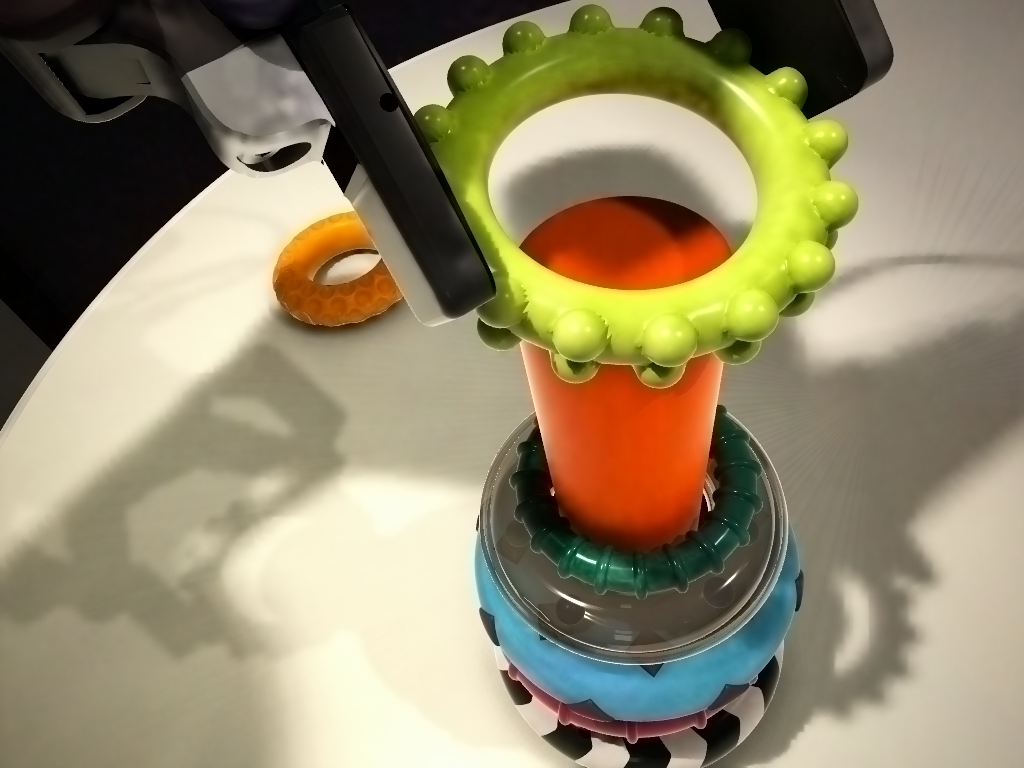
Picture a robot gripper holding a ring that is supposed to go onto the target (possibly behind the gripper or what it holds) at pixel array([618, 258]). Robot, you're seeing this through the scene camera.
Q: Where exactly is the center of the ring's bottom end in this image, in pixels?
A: (616, 212)
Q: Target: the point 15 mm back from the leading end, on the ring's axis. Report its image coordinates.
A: (628, 145)
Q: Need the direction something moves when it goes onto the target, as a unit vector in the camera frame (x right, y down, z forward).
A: [0.15, 0.61, 0.78]
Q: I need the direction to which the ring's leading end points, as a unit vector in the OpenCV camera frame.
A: [0.01, 0.43, 0.90]
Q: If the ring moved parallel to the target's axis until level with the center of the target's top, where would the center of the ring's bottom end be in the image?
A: (617, 258)
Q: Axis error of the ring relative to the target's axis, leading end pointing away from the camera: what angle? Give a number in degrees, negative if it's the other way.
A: 12
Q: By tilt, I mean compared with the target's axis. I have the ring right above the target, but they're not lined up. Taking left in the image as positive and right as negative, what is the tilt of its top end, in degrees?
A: -8°
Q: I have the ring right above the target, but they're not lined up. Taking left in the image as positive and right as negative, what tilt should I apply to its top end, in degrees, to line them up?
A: 8°
